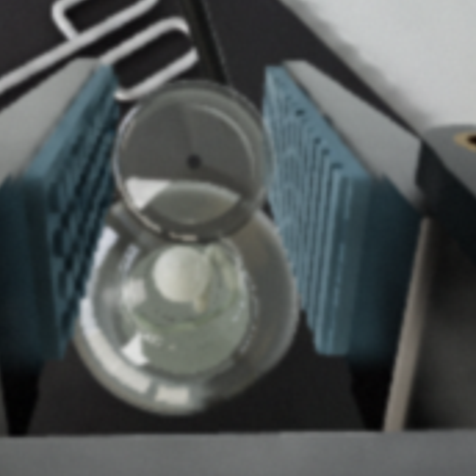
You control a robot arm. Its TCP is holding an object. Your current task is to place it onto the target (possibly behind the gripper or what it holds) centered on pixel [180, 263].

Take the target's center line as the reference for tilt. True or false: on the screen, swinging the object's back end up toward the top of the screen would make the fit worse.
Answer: False

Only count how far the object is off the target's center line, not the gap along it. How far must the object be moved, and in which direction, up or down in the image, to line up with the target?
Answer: 10 mm down

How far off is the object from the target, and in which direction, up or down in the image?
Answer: 10 mm up

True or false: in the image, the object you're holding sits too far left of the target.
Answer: False
